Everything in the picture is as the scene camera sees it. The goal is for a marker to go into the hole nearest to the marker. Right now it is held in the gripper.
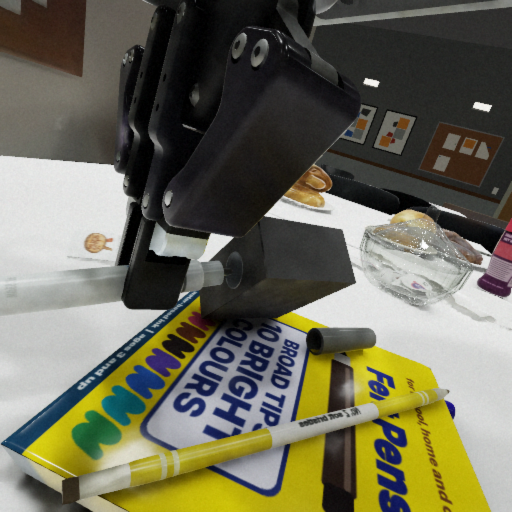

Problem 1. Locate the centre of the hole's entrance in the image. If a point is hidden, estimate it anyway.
(233, 270)

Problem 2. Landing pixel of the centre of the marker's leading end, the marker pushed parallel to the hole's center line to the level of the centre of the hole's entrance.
(233, 271)

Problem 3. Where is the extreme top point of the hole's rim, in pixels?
(234, 252)

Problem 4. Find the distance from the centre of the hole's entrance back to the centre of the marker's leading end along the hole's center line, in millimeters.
0.7 mm

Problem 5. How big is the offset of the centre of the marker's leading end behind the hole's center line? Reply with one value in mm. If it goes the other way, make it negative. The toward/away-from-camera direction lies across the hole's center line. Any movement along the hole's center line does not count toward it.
-0.2

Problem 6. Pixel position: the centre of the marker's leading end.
(232, 271)

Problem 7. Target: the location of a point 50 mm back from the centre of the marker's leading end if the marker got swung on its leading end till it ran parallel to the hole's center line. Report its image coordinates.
(126, 264)

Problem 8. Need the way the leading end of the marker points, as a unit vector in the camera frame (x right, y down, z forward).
[0.83, -0.07, 0.55]

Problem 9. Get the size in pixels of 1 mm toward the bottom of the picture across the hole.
2.0

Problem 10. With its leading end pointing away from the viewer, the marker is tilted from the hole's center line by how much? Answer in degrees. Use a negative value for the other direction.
2

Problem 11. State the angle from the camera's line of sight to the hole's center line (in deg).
62 degrees

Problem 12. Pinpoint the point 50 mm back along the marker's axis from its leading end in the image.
(126, 282)

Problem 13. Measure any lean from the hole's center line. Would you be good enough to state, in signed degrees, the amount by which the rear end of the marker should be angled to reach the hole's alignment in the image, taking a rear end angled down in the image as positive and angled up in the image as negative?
-9°

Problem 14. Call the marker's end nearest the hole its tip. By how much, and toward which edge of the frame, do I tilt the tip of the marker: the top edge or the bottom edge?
9° toward the bottom edge

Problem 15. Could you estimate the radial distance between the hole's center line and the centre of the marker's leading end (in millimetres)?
0.5 mm
